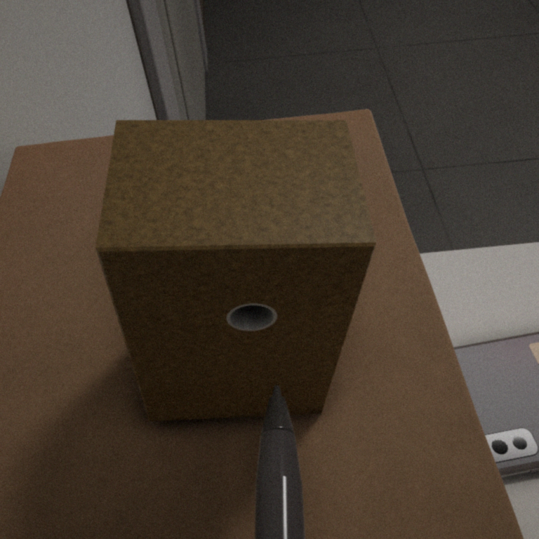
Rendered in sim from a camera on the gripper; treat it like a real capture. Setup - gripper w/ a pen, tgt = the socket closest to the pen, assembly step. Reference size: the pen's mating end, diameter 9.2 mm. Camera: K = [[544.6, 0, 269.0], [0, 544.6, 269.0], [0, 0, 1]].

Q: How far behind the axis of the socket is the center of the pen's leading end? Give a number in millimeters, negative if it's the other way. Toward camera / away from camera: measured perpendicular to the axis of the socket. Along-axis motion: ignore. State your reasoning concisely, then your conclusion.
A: Leading end at (276, 385), socket at (251, 317)
Gap along the axis ≈ 16.1 mm
Pushed straight in, it lands at (271, 323)
Its miss has a component of 7.3 px away from the viewer
Scale that way ≈ 2.25 px/mm
Offset = 7.3 / 2.25 = 3.2 mm
=> 3.2

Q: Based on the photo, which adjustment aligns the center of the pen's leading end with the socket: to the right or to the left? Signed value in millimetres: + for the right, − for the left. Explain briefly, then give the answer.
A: Leading end at (276, 385), socket at (251, 317)
Gap along the axis ≈ 16.1 mm
Pushed straight in, it lands at (271, 323)
Its miss has a component of 19.1 px to the right
Scale that way ≈ 4.21 px/mm
Offset = 19.1 / 4.21 = 4.5 mm
=> -4.5

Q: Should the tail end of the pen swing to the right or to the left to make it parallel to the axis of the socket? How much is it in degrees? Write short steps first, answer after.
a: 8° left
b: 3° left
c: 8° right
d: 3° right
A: Leading end at (276, 385)
30 mm back along its center line: (279, 528)
If it were straight, that would be at (288, 531)
The difference has a component of 8.8 px to the left
At about 5.36 px/mm, that's 8.8 / 5.36 = 1.6 mm
Its tail end leans asin(1.6 / 30) = 3° that way, so its leading end points to the right
=> d

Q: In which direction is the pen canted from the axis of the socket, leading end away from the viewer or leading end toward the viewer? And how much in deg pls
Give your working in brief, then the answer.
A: If it were straight, the pen would be seen about 65° from end-on
It's seen about 60° from end-on
Its tail end leans 65 - 60 = 5° toward the viewer, so its leading end points away from the viewer
=> Away, 5°

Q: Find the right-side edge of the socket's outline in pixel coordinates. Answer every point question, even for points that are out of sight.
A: (273, 316)

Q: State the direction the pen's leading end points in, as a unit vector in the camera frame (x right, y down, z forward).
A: [-0.01, -0.74, 0.67]

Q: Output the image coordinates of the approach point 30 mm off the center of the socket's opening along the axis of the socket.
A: (259, 443)

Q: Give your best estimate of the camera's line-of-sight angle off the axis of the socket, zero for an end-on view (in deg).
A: 58°

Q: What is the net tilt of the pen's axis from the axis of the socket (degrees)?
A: 6°

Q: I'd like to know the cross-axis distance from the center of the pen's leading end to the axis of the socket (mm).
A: 5.6 mm
